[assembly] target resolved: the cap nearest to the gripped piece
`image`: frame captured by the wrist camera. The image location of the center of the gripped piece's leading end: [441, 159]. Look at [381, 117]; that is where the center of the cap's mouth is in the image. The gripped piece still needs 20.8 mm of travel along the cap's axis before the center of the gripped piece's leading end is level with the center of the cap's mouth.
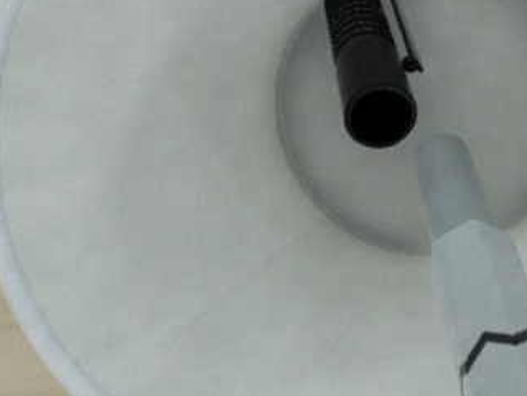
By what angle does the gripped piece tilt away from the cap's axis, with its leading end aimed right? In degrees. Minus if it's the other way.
1
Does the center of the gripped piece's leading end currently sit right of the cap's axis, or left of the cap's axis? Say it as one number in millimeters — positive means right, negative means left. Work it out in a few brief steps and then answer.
Leading end at [441, 159], cap at [381, 117]
Gap along the axis ≈ 20.8 mm
Pushed straight in, it lands at [419, 93]
Its miss has a component of 43.4 px right
Scale that way ≈ 6.07 px/mm
Offset = 43.4 / 6.07 = 7.1 mm
Answer: 7.1
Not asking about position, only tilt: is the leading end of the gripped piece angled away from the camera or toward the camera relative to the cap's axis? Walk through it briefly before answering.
If it were straight, the gripped piece would be seen about 34° from end-on
It's seen about 29° from end-on
Its back end leans 34 - 29 = 5° toward the camera, so its leading end points away from the camera
Answer: Away
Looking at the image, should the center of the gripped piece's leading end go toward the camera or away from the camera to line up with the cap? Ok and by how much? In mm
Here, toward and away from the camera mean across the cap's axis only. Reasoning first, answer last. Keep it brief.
Leading end at [441, 159], cap at [381, 117]
Gap along the axis ≈ 20.8 mm
Pushed straight in, it lands at [419, 93]
Its miss has a component of 12.4 px toward the camera
Scale that way ≈ 5.23 px/mm
Offset = 12.4 / 5.23 = 2.4 mm
Answer: 2.4 mm away
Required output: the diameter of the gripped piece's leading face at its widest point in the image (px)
60
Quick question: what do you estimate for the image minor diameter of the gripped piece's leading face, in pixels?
52
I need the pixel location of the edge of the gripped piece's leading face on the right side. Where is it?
[470, 151]
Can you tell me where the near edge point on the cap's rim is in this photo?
[373, 91]
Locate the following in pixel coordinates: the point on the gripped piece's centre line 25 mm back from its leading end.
[469, 251]
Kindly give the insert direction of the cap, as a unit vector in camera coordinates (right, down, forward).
[-0.20, -0.42, 0.89]
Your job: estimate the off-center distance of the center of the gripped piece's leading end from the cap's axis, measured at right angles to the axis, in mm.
7.5
